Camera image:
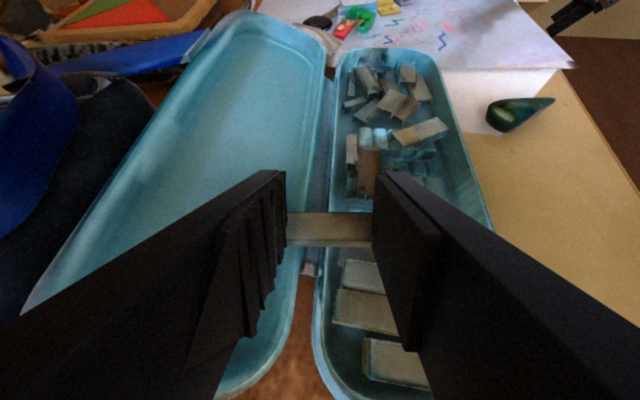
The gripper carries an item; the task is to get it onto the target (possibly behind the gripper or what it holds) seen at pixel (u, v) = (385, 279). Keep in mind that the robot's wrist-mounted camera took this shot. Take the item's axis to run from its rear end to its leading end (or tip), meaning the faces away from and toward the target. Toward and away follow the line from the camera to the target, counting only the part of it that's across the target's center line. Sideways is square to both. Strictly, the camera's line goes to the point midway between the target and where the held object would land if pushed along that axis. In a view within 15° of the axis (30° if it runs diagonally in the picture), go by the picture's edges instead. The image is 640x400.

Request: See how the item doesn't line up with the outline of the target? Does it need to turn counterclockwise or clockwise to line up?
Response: clockwise
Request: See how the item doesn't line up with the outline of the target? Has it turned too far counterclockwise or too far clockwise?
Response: counterclockwise
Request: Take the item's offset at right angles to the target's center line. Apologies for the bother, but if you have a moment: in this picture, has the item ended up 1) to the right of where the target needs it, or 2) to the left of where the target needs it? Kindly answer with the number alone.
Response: 2
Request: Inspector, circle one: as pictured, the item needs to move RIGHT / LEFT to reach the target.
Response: Right
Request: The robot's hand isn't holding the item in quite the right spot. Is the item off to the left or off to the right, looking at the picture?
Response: It's off to the left.
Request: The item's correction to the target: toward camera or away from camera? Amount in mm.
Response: Toward camera, 6.8 mm.
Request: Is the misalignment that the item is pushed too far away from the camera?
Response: Yes
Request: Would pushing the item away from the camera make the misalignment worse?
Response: Yes
